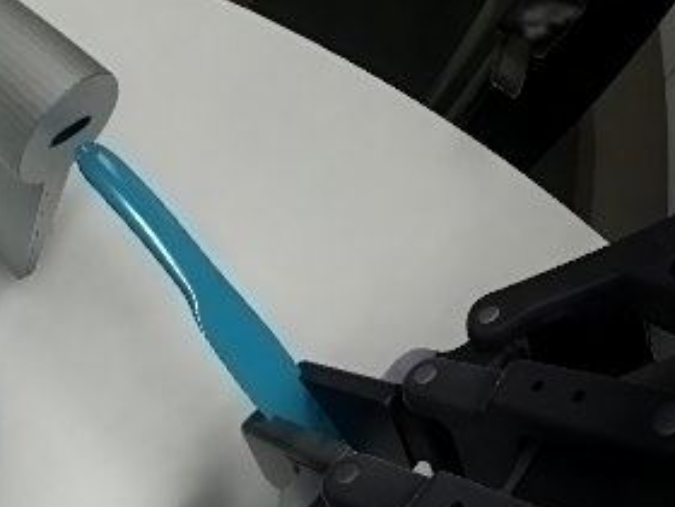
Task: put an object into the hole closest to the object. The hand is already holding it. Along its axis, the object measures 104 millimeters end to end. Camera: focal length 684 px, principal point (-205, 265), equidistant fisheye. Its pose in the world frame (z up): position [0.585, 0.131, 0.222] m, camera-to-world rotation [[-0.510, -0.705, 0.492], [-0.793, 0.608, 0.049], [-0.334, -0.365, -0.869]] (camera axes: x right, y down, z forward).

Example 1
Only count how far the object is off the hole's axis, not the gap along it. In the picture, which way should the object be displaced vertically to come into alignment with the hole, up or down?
Up
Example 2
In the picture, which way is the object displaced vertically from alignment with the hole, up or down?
Down
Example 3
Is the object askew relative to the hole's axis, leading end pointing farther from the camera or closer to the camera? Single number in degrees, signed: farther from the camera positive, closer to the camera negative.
-5
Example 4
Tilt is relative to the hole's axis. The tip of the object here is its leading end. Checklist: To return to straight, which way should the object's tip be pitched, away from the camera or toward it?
The tip should be pitched 5° away from the camera.
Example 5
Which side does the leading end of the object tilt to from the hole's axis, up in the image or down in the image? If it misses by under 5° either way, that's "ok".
ok
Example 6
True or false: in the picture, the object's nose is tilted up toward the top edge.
True
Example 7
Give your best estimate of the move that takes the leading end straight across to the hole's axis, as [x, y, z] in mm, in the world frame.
[0.0, -0.2, 1.8]
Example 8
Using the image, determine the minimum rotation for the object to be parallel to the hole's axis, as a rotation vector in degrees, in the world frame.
[0, 6, 1]
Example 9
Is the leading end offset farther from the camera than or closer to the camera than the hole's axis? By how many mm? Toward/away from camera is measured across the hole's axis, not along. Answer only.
Farther, 1.6 mm
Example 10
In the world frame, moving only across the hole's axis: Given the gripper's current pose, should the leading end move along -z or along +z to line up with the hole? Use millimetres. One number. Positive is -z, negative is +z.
-1.8
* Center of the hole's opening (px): (71, 131)
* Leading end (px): (80, 145)
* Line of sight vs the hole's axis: 68°
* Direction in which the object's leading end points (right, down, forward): [-0.53, -0.75, 0.40]
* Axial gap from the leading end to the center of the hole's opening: 3.7 mm
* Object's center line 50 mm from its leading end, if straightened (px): (222, 288)
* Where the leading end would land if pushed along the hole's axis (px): (70, 135)
